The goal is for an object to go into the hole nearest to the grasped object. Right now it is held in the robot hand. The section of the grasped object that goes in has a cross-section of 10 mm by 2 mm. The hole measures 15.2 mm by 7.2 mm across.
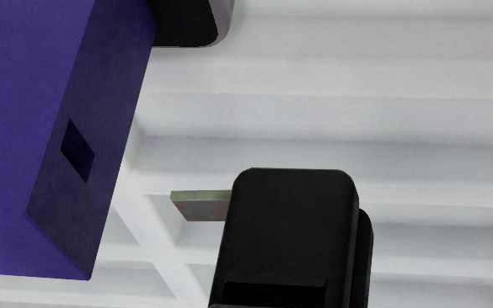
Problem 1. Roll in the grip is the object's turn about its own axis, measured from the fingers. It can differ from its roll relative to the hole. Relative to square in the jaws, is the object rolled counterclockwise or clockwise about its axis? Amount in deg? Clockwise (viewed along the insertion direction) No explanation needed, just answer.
Counterclockwise, 1°

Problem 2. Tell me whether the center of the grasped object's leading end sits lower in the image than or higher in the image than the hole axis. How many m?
Lower, 0.0097 m

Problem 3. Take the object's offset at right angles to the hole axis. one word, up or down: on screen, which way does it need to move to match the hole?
up

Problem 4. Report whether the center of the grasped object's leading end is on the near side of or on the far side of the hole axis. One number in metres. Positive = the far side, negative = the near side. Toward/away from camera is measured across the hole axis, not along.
-0.0067

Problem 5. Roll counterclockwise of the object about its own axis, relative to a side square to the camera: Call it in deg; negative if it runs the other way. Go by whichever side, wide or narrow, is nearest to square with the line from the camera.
-25

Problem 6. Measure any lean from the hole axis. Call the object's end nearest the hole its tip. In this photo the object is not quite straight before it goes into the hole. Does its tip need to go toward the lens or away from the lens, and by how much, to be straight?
Toward the lens, 4°

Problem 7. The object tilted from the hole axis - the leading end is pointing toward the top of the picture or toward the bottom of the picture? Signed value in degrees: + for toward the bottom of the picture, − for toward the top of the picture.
4

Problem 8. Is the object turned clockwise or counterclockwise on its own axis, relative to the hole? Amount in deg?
Counterclockwise, 1°

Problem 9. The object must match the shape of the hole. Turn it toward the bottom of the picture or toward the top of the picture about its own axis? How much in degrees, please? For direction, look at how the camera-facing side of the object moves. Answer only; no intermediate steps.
Up, 1°
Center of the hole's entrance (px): x=78, y=152
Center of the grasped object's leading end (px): x=178, y=206
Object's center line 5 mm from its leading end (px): x=203, y=206
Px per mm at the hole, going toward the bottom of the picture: 4.9
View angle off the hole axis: 66°
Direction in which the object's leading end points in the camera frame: [-0.99, 0.03, 0.16]
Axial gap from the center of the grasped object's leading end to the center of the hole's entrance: 0.0239 m
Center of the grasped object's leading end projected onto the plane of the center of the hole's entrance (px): x=59, y=200
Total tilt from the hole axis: 5°
